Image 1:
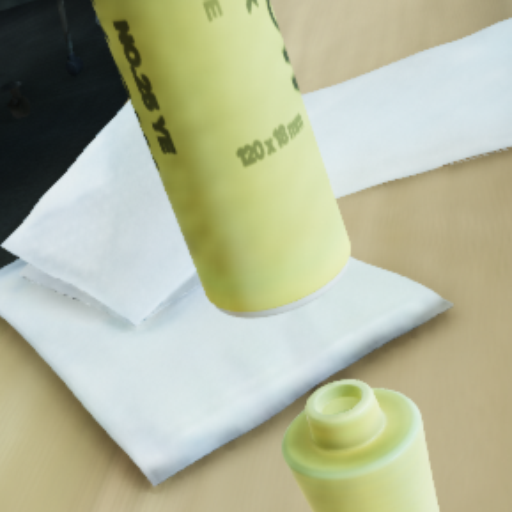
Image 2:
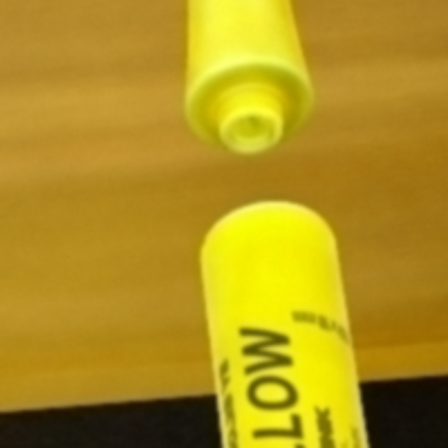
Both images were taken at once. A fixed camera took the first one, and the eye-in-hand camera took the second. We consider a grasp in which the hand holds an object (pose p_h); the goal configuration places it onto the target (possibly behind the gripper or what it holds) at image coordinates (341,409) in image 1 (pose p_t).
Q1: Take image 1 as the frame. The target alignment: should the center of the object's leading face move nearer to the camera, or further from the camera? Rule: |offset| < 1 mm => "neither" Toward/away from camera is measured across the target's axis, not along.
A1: neither
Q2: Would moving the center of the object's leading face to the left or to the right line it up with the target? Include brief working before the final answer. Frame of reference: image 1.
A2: Leading end at (279, 277), target at (341, 409)
Gap along the axis ≈ 21.5 mm
Pushed straight on, it lands at (328, 413)
Its miss has a component of 13.3 px to the left
Scale that way ≈ 7.79 px/mm
Offset = 13.3 / 7.79 = 1.7 mm
So: right
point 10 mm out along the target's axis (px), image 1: (320, 348)
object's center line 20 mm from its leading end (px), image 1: (227, 133)
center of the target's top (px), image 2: (250, 124)
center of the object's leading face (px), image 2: (266, 244)
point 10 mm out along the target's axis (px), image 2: (256, 175)
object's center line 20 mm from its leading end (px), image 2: (283, 360)
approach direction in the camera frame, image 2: [-0.02, -0.82, 0.58]
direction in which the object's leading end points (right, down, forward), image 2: [-0.05, -0.81, 0.58]
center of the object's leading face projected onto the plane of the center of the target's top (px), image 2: (254, 132)
